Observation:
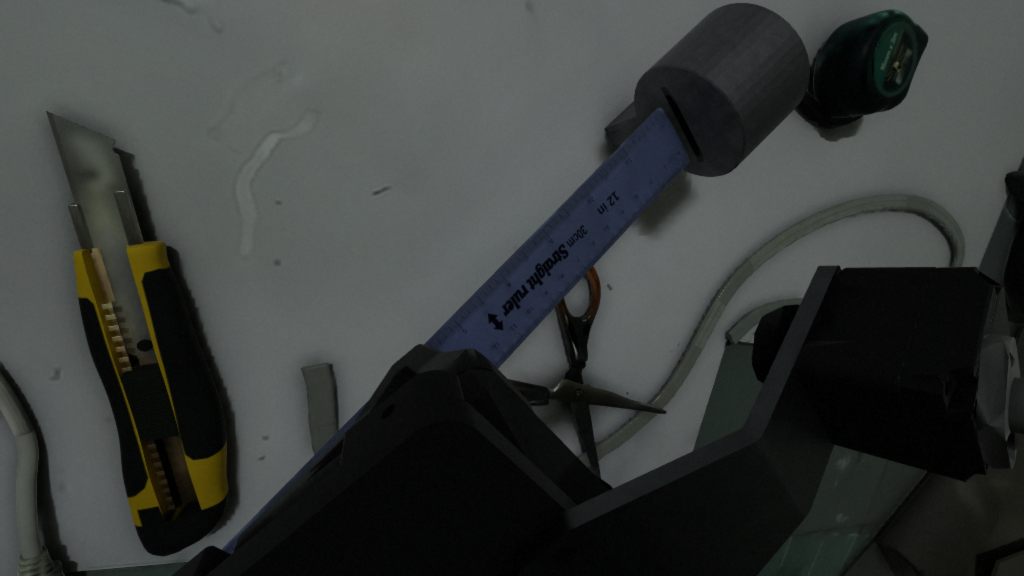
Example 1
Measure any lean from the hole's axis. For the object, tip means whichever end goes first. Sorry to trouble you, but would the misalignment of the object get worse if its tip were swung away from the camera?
Yes
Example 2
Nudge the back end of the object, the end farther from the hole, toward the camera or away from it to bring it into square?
Away from it
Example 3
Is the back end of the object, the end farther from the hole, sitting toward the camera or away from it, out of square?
Toward the camera
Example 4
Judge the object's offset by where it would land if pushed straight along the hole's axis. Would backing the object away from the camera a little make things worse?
Yes
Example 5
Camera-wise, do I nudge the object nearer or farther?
nearer
